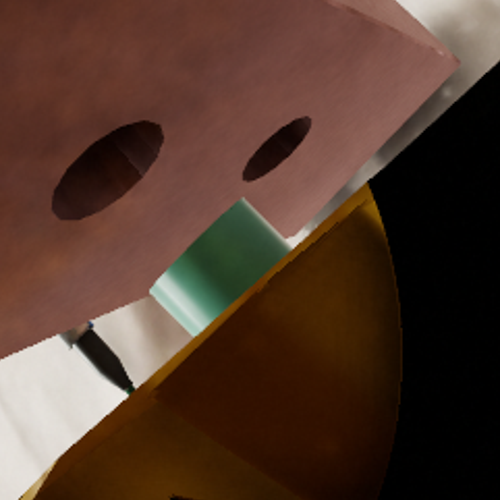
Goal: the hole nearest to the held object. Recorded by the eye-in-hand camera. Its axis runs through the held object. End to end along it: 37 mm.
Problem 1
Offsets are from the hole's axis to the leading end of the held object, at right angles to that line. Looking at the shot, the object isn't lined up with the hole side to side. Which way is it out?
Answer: Right
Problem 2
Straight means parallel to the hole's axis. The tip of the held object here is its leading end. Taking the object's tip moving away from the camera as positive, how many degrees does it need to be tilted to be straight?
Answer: 11°
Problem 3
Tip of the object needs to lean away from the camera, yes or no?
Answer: Yes
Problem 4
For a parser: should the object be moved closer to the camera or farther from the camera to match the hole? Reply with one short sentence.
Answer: It should be moved farther from the camera.
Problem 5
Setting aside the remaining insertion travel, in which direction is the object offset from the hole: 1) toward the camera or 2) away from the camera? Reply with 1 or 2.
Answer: 1
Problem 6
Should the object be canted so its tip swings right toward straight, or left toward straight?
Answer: Right
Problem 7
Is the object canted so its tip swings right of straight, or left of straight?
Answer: Left
